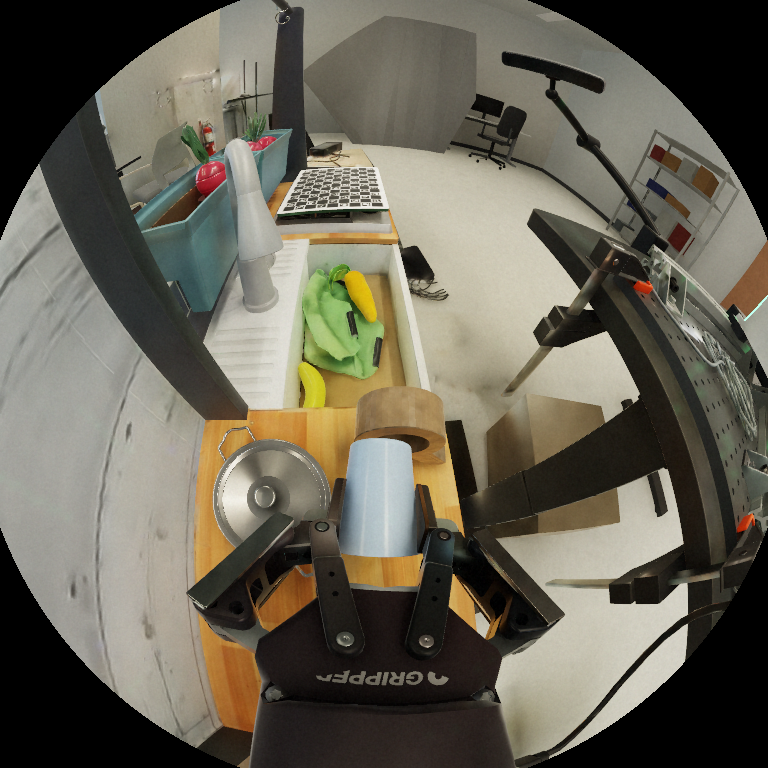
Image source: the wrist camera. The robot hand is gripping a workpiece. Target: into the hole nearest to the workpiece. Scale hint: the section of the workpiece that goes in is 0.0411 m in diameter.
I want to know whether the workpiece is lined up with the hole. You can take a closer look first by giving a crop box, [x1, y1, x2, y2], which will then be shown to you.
[270, 360, 510, 600]
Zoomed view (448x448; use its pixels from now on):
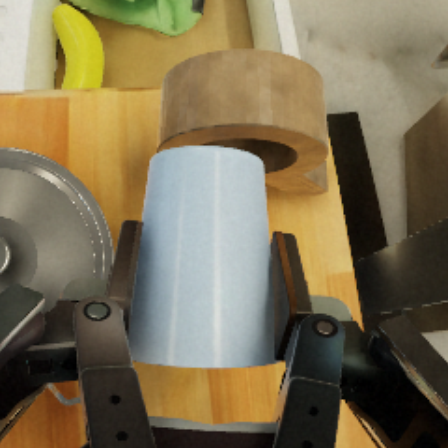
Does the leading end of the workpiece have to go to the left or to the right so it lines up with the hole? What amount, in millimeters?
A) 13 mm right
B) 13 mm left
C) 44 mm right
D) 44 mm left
A
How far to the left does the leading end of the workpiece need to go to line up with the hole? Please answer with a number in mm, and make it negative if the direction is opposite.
-13
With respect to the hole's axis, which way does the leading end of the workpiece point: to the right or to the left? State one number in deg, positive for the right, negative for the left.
0
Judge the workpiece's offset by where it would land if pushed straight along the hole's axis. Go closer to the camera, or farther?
Farther.
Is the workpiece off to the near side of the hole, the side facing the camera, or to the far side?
near
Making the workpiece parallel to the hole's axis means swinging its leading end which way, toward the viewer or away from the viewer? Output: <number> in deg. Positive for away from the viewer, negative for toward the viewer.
3
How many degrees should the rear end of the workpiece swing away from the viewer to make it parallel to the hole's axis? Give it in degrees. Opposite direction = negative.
-3
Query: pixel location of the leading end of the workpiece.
[206, 162]
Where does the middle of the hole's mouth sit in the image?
[242, 158]
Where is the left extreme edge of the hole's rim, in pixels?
[187, 157]
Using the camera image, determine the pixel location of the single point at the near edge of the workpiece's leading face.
[204, 144]
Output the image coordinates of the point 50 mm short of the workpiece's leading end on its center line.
[202, 311]
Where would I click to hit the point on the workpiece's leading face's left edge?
[150, 160]
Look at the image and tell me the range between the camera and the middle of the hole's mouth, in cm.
20.9 cm
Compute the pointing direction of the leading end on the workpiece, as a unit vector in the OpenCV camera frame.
[0.02, -0.87, 0.49]
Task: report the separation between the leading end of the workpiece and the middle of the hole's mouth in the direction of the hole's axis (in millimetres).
11 mm
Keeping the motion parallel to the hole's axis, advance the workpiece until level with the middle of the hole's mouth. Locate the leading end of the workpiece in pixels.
[207, 130]
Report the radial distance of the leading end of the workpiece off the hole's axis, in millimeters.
31 mm
